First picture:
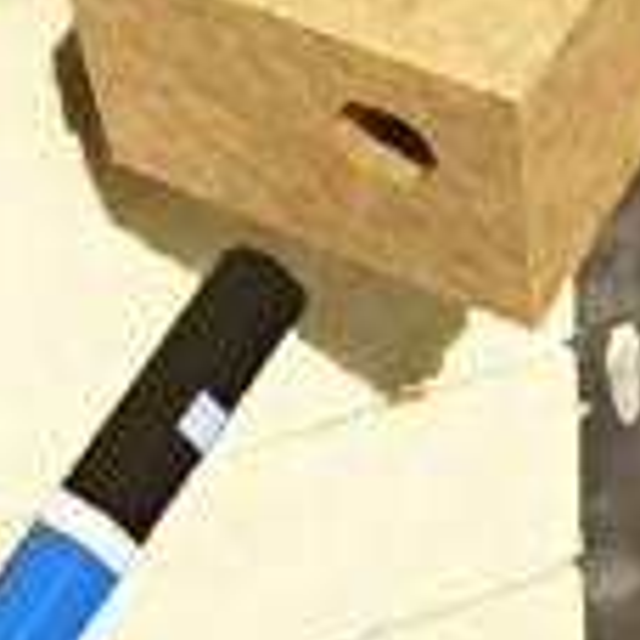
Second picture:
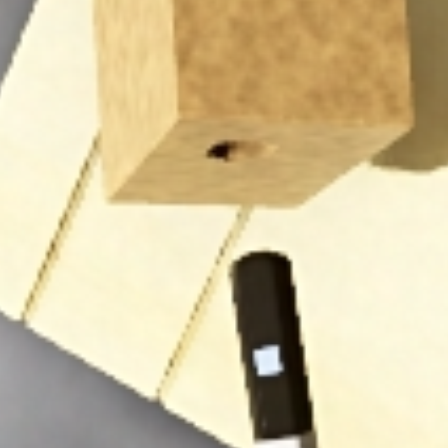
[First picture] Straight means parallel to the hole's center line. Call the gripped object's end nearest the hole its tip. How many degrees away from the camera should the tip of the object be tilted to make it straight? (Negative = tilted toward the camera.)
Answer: 7°
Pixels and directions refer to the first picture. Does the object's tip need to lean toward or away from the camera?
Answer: It needs to lean away from the camera.
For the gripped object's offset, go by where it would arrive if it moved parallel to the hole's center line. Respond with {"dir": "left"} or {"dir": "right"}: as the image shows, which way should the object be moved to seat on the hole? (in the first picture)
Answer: {"dir": "right"}
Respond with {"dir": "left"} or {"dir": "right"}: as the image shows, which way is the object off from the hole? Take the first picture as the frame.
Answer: {"dir": "left"}
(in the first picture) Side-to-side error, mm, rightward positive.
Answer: -1.8 mm
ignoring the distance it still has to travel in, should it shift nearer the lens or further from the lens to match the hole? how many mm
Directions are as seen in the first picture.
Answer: nearer the lens, 3.3 mm
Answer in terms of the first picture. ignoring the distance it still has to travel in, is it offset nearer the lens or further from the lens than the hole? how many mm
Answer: further from the lens, 3.3 mm
